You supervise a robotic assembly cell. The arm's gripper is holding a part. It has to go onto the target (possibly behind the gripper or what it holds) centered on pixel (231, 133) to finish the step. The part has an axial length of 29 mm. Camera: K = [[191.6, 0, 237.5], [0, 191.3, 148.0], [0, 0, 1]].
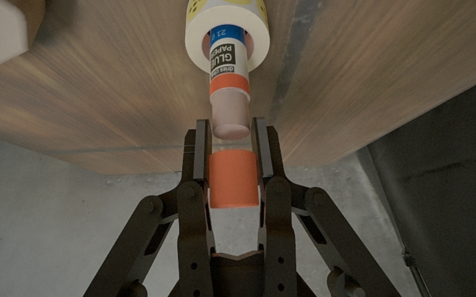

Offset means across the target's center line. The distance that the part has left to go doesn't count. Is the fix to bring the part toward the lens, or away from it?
Away from the lens, 3.1 mm.
